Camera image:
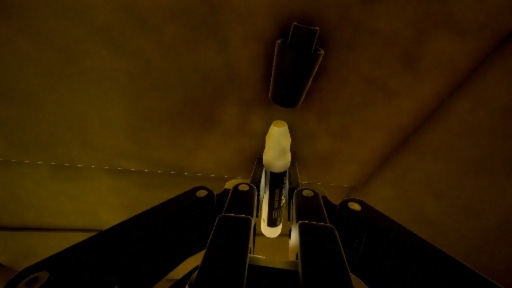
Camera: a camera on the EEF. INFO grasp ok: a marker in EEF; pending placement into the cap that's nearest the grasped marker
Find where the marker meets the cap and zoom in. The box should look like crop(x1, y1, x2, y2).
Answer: crop(190, 70, 330, 210)
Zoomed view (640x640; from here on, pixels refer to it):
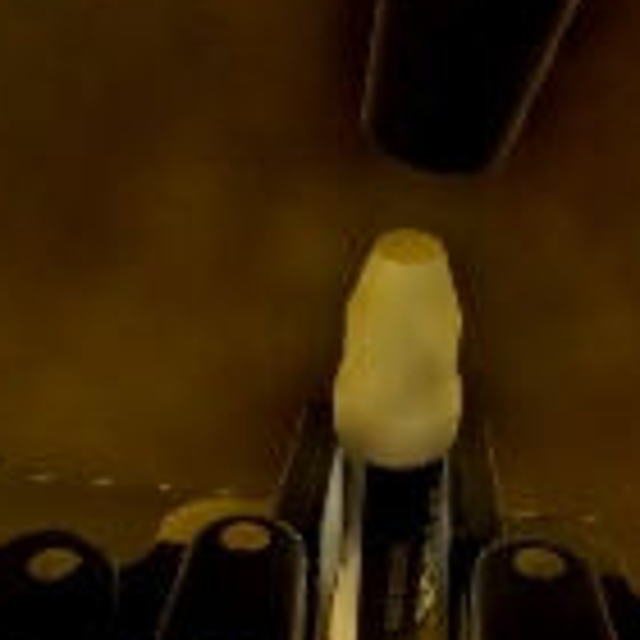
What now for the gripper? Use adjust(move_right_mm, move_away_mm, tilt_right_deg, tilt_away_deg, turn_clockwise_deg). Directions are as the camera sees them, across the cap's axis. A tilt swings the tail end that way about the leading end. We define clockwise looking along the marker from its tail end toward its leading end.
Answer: adjust(-0.9, -2.2, -10, 1, 0)
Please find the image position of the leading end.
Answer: (409, 246)
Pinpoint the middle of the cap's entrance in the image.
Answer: (433, 136)
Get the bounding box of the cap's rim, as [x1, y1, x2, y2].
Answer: [364, 105, 501, 172]
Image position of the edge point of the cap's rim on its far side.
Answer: (441, 110)
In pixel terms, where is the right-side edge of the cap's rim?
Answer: (502, 155)
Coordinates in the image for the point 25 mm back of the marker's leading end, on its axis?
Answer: (396, 404)
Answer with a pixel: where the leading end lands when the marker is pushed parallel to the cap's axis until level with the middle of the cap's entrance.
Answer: (443, 130)
